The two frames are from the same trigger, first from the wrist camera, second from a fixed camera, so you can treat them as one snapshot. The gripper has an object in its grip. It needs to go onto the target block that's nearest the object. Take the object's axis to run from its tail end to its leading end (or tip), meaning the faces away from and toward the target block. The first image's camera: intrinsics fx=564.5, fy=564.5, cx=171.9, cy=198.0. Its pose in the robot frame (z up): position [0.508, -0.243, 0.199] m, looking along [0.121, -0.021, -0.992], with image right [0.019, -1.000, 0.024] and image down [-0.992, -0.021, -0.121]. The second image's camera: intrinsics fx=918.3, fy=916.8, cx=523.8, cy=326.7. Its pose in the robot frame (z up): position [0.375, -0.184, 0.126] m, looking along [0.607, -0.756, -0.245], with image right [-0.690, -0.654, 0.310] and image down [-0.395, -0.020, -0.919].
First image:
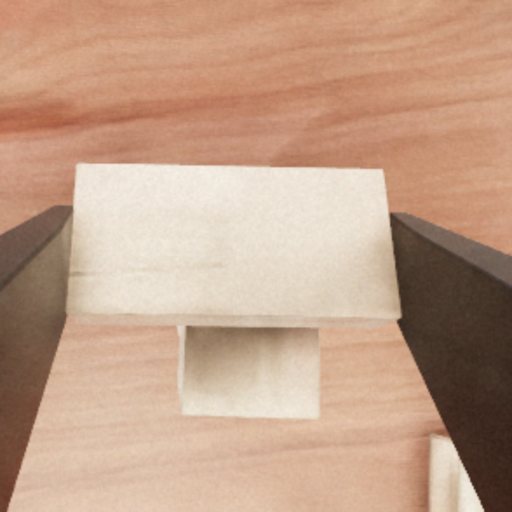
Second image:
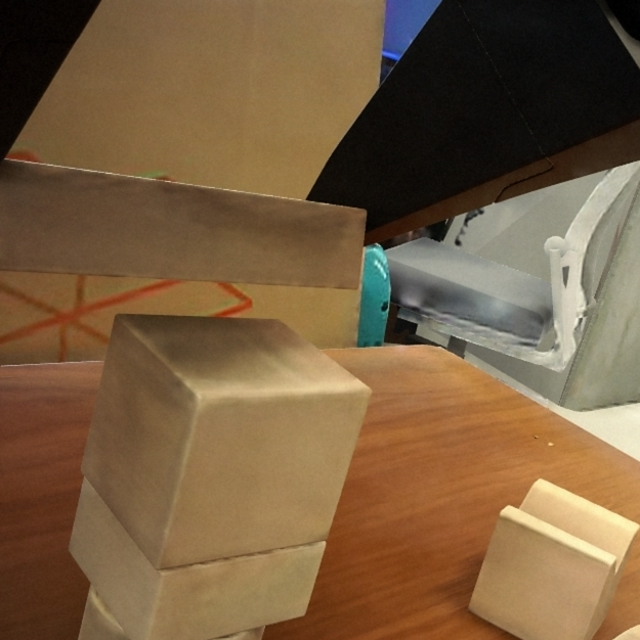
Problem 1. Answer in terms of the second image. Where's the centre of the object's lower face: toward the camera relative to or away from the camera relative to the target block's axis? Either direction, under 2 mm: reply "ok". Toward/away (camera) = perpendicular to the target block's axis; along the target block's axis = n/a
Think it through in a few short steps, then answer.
The second image: leading end at (156, 269), target block at (245, 351)
The first image: leading end at (224, 256), target block at (251, 348)
Let g be the gap along the axis, d the offset away from the second image's camera, and s the offset to the right in the second image
s ≈ -15.9 mm
In the second image it looks 9.7 mm out along the axis: 0.94 g + 0.35 d + 0.02 s = 9.7
In the first image it looks -10.8 mm across the axis (down is positive): -0.99 d - 0.15 s = -10.8
Solving: g = 5.7 mm, d = 13.3 mm
Answer: Away
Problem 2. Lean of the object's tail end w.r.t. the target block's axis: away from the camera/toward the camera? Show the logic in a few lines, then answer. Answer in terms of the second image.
Leading end at (156, 269)
10 mm back along its center line: (162, 207)
If it were straight, that would be at (169, 210)
The difference has a component of 2.8 px away from the camera
At about 1.47 px/mm, that's 2.8 / 1.47 = 1.9 mm
Its tail end leans asin(1.9 / 10) = 11° that way, so its leading end points toward the camera
Answer: Away
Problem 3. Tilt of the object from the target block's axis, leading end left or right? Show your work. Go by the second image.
Leading end at (156, 269)
10 mm back along its center line: (162, 207)
If it were straight, that would be at (169, 210)
The difference has a component of 8.4 px left
At about 6.73 px/mm, that's 8.4 / 6.73 = 1.2 mm
Its tail end leans asin(1.2 / 10) = 7° that way, so its leading end points right
Answer: Right
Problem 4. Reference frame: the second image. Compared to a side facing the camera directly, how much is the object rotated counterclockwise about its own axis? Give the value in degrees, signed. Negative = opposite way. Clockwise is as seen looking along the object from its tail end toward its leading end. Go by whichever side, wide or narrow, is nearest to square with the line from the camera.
27
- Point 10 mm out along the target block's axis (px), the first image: (260, 355)
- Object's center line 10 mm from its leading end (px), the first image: (230, 243)
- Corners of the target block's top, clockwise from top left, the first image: (183, 277), (320, 280), (322, 420), (181, 418)
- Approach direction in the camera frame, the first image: [-0.02, 0.12, 0.99]
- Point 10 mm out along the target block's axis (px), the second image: (260, 292)
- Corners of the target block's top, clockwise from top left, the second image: (109, 311), (278, 317), (376, 389), (201, 397)
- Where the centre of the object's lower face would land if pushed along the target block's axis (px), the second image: (148, 302)
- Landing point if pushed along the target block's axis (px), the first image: (221, 256)
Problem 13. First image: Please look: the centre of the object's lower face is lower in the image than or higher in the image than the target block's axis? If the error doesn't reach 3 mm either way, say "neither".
Higher
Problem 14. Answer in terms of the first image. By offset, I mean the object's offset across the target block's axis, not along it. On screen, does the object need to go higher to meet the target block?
No
